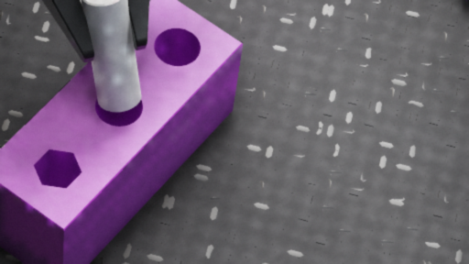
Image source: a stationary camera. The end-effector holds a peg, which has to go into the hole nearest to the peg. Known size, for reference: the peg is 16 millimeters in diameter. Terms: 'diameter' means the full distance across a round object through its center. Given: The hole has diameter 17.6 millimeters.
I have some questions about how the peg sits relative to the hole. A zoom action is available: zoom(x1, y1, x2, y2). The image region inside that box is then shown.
zoom(0, 0, 230, 230)
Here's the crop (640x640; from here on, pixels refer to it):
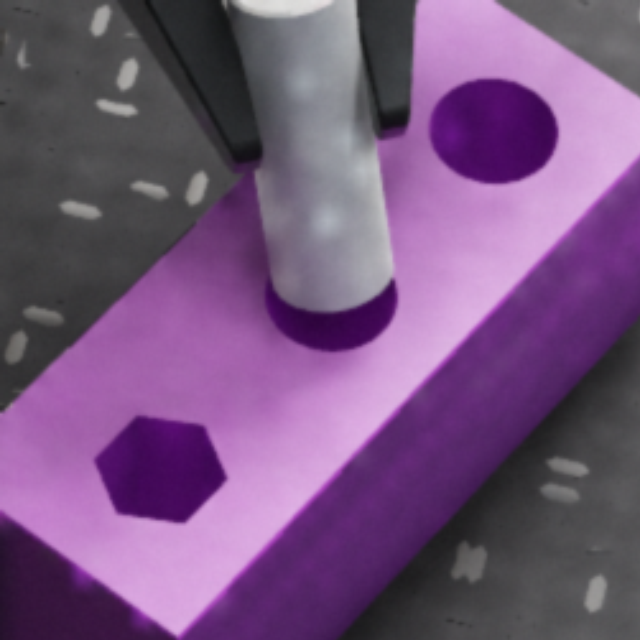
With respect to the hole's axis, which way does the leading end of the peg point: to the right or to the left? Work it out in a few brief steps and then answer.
Leading end at [333, 275]
30 mm back along its center line: [305, 95]
If it were straight, that would be at [341, 143]
The difference has a component of 39.0 px to the left
At about 7.87 px/mm, that's 39.0 / 7.87 = 5.0 mm
Its rear end leans asin(5.0 / 30) = 10° that way, so its leading end points to the right
=> Right
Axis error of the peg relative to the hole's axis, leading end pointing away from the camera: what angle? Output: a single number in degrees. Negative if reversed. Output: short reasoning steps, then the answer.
If it were straight, the peg would be seen about 34° from end-on
It's seen about 51° from end-on
Its rear end leans 51 - 34 = 17° further from the camera, so its leading end points nearer to the camera
=> -17
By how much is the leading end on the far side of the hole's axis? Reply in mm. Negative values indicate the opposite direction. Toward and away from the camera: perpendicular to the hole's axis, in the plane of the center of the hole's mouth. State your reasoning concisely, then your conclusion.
Leading end at [333, 275], hole at [331, 295]
Gap along the axis ≈ 4.6 mm
Pushed straight in, it lands at [331, 294]
Its miss has a component of 1.1 px further from the camera
Scale that way ≈ 6.29 px/mm
Offset = 1.1 / 6.29 = 0.2 mm
=> 0.2
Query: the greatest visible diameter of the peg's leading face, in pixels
122 px
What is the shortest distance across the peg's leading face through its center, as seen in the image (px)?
77 px
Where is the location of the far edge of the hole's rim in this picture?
[334, 241]
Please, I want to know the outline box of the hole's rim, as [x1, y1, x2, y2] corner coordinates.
[264, 240, 397, 351]
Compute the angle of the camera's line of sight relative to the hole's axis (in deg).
34 deg
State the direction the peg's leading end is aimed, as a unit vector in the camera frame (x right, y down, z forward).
[0.08, 0.76, 0.65]
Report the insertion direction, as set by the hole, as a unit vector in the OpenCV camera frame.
[-0.09, 0.54, 0.84]
